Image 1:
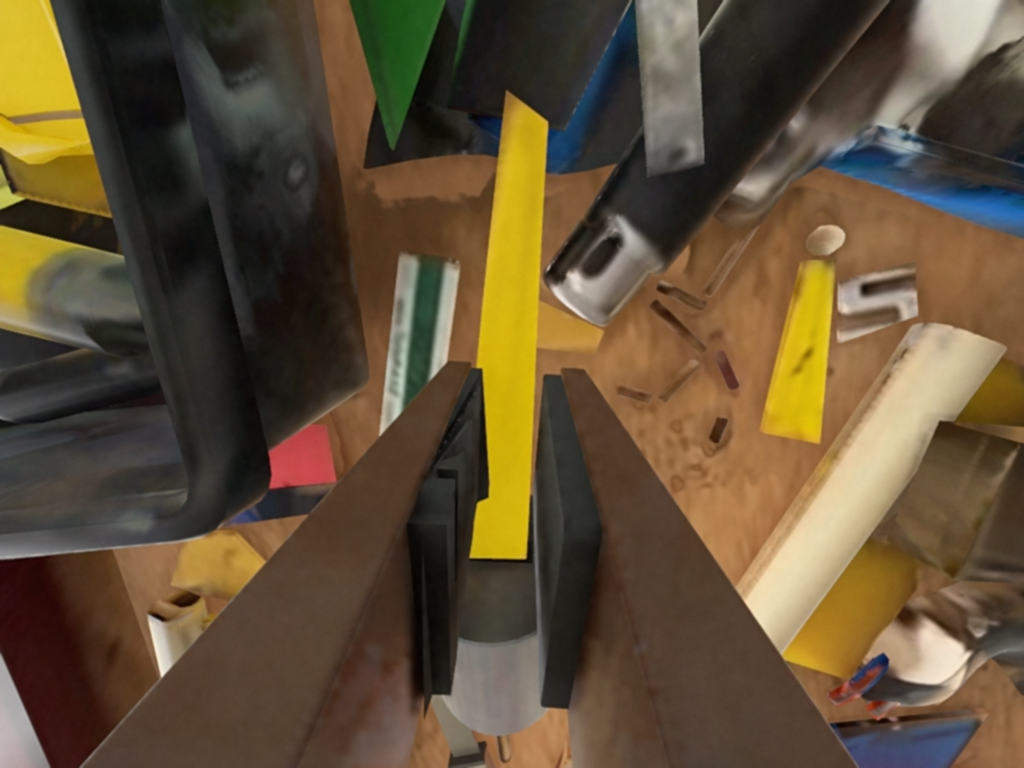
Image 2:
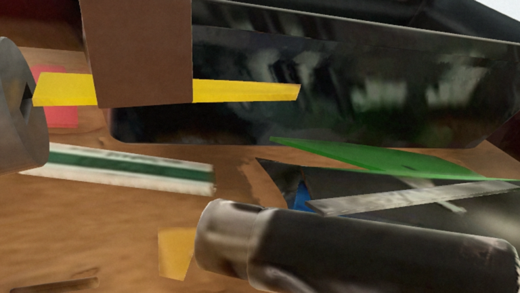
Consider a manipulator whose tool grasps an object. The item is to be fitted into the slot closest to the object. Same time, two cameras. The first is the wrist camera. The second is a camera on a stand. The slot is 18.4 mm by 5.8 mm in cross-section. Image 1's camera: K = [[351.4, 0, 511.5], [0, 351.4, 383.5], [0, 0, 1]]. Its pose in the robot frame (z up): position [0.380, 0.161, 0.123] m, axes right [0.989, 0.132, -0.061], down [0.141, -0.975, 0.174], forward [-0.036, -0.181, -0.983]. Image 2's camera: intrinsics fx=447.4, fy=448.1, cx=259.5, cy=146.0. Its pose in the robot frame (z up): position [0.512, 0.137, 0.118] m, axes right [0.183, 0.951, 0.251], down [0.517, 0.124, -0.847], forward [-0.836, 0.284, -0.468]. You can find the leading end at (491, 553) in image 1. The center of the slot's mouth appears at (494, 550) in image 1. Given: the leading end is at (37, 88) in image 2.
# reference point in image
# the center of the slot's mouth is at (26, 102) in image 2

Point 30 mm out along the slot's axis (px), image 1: (488, 453)
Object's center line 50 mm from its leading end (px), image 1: (509, 330)
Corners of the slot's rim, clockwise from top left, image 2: (26, 81), (33, 97), (27, 125), (19, 108)
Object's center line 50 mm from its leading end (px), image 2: (203, 90)
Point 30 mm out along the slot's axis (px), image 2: (126, 82)
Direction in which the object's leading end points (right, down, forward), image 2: [-0.97, 0.02, -0.25]
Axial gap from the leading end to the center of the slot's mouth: 4.3 mm
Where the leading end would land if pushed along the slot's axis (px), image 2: (22, 91)
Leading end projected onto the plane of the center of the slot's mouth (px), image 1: (492, 565)
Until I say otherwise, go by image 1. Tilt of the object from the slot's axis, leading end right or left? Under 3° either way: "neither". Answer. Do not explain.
Left
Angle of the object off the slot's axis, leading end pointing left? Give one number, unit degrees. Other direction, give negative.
7
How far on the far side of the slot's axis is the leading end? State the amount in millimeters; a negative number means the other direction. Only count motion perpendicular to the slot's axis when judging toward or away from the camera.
-3.8
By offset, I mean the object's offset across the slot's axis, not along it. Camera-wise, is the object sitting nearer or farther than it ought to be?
nearer
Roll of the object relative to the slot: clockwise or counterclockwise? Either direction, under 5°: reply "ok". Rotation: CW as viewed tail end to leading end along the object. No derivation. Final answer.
Counterclockwise
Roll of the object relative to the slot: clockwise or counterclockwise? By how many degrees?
Counterclockwise, 7°
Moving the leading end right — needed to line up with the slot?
Yes
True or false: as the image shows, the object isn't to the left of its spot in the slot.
False
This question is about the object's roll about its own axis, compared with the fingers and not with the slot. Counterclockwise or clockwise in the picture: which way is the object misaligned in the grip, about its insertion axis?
counterclockwise
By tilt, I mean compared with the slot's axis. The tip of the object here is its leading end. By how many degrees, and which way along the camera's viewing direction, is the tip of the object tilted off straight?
11° toward the camera
